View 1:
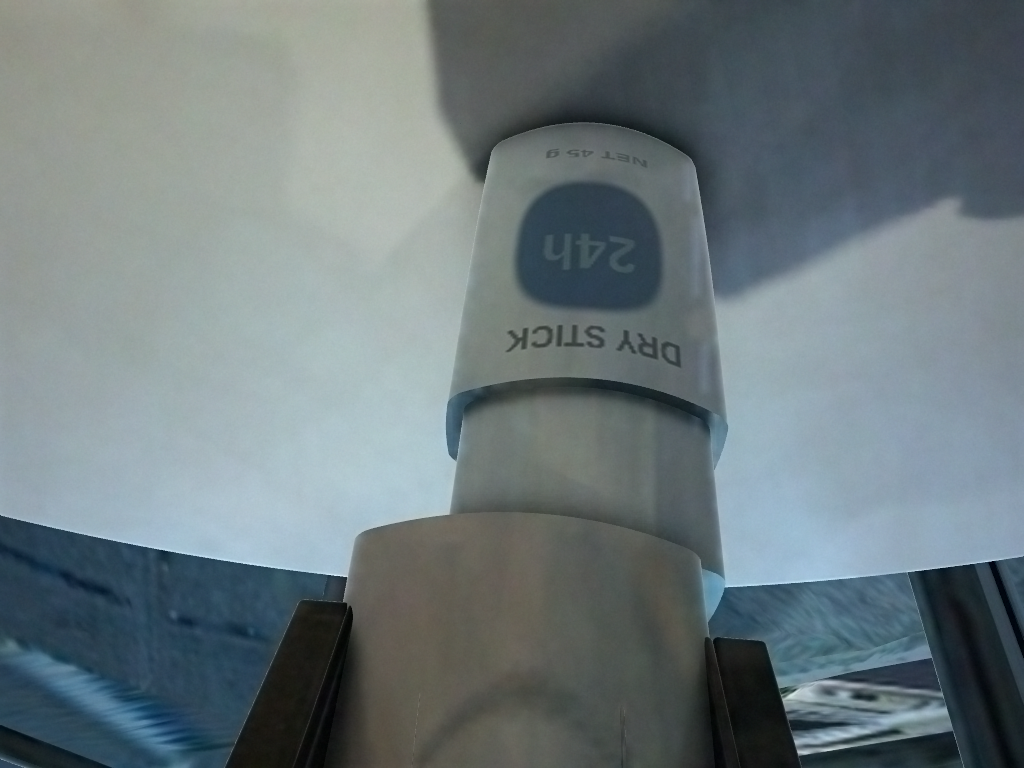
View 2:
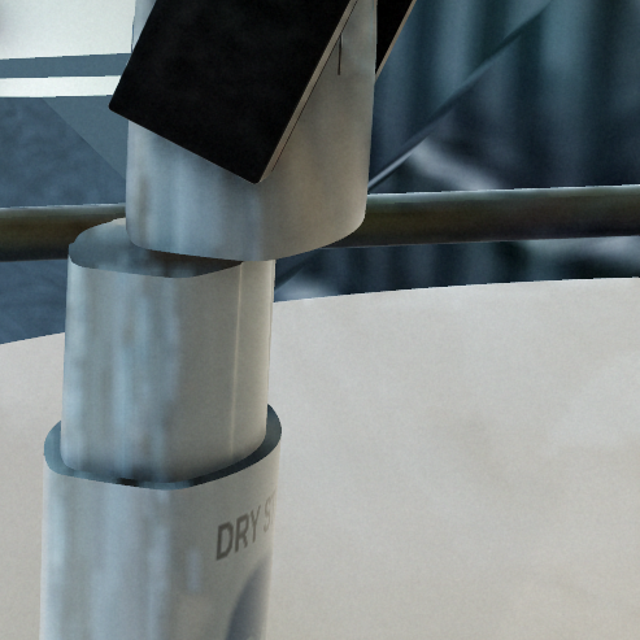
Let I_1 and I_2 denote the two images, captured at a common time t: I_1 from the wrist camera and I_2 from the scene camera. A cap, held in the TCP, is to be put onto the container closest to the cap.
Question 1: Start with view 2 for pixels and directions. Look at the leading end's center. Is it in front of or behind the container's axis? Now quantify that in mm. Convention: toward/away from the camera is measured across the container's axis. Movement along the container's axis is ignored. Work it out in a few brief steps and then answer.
View 2: leading end at [246, 217], container at [174, 240]
View 1: leading end at [525, 574], container at [579, 592]
Let g be the gap along the axis, d the offset away from view 2's camera, and s the offset to the right in view 2
s ≈ 9.4 mm
In view 2 it looks 3.5 mm out along the axis: 0.97 g + 0.23 d = 3.5
In view 1 it looks -7.3 mm across the axis (right is positive): -0.98 d - 0.2 s = -7.3
Solving: g = 2.3 mm, d = 5.5 mm
Answer: Behind, 5.5 mm
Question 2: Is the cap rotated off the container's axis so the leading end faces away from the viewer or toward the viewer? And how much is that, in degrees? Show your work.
If it were straight, the cap would be seen about 78° from end-on
It's seen about 76° from end-on
Its tail end leans 78 - 76 = 2° toward the viewer, so its leading end points away from the viewer
Answer: Away, 2°
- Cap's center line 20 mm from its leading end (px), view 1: [516, 725]
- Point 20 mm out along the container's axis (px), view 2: [182, 91]
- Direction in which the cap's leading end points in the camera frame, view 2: [-0.02, 0.95, 0.32]
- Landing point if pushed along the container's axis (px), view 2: [245, 234]
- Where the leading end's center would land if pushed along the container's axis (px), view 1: [526, 559]
